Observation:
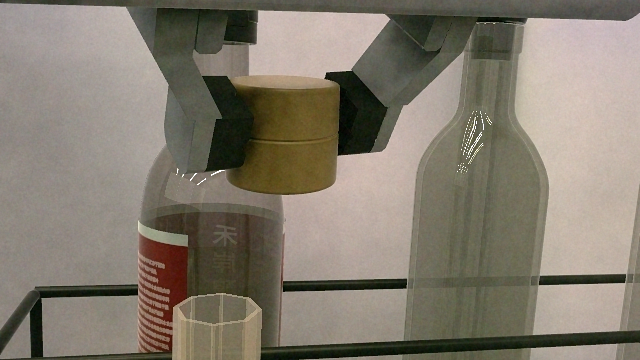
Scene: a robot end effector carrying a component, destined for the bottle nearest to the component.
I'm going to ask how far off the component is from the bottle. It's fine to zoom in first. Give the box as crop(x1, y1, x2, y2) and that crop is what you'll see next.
crop(100, 0, 440, 340)
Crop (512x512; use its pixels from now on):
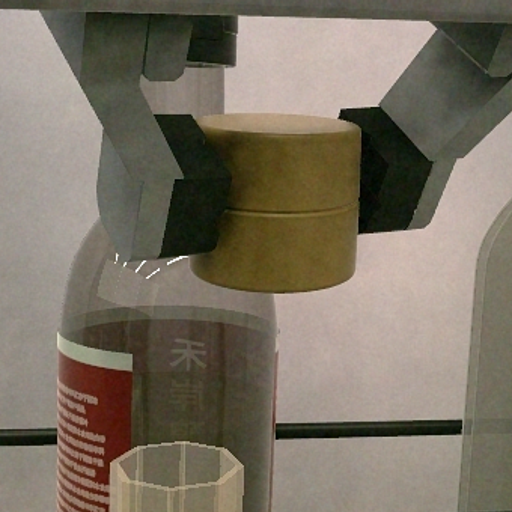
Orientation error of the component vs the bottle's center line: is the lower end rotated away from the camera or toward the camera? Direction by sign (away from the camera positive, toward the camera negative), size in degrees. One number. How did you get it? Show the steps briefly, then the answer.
If it were straight, the component would be seen about 81° from end-on
It's seen about 74° from end-on
Its back end leans 81 - 74 = 7° toward the camera, so its lower end points away from the camera
=> +7
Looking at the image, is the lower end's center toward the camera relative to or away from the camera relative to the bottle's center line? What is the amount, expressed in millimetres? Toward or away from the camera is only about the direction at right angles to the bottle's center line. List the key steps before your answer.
Lower end at (272, 269), bottle at (177, 464)
Gap along the axis ≈ 36.5 mm
Pushed straight on, it lands at (264, 464)
Its miss has a component of 0.1 px away from the camera
Scale that way ≈ 2.06 px/mm
Offset = 0.1 / 2.06 = 0.0 mm
=> 0.0 mm
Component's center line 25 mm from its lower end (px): (276, 128)
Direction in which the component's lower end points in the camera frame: [-0.04, 0.96, 0.28]
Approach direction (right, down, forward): [-0.05, 0.99, 0.16]
